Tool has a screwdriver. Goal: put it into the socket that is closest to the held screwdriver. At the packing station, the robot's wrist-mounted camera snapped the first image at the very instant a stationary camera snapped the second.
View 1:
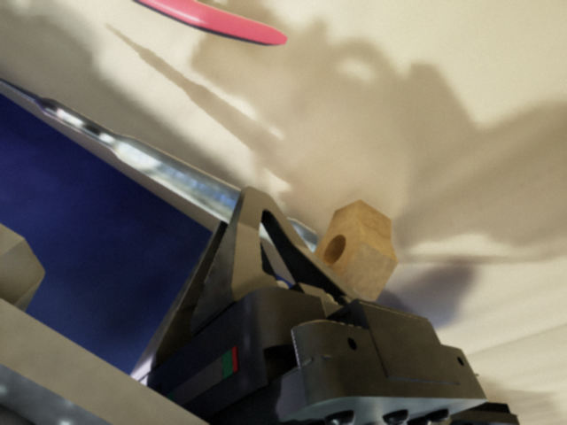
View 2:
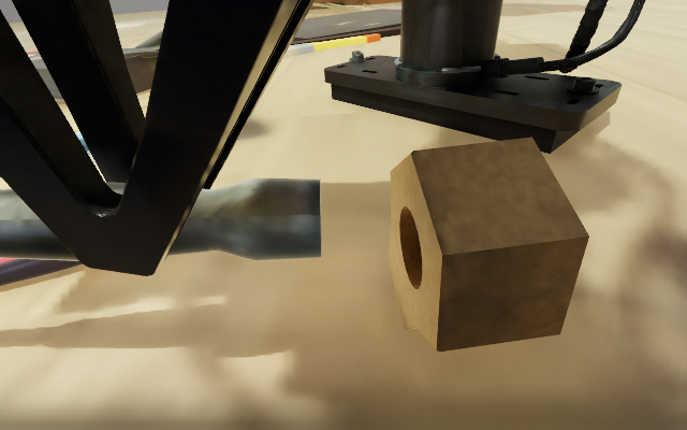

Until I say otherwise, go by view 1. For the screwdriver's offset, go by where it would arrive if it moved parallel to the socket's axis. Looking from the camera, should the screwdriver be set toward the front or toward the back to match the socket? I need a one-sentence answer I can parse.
It should be set toward the back.

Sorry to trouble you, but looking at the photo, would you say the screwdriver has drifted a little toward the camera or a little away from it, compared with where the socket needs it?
toward

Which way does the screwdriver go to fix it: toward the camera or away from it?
Away from the camera, 8.8 mm.

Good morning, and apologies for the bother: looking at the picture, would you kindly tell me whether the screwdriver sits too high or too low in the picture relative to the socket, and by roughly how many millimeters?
Too low, by 5.6 mm

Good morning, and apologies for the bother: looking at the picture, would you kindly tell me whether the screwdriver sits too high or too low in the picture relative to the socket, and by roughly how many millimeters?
Too low, by 5.6 mm

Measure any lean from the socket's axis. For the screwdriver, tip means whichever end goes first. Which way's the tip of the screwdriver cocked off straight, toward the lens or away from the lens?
Away

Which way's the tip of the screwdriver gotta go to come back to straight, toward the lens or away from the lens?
Toward
